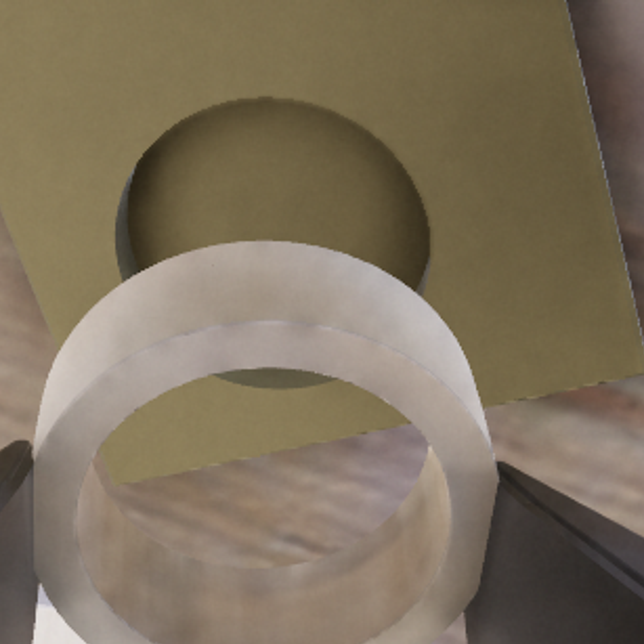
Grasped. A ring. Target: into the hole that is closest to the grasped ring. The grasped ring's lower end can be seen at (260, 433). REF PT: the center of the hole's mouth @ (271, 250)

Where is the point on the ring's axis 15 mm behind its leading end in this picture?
(264, 528)

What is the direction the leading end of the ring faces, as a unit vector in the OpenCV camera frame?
[-0.04, -0.52, 0.85]

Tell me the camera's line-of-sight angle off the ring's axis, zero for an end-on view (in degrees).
33.6 deg

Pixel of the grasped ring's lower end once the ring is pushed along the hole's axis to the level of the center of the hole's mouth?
(330, 146)

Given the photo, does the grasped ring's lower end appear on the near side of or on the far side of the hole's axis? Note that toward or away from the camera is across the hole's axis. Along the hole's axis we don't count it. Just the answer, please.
Near side

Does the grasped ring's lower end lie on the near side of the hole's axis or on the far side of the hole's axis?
Near side

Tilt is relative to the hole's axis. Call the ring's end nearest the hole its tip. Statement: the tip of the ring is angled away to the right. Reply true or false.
false

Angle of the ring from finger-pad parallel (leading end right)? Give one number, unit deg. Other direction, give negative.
0.0
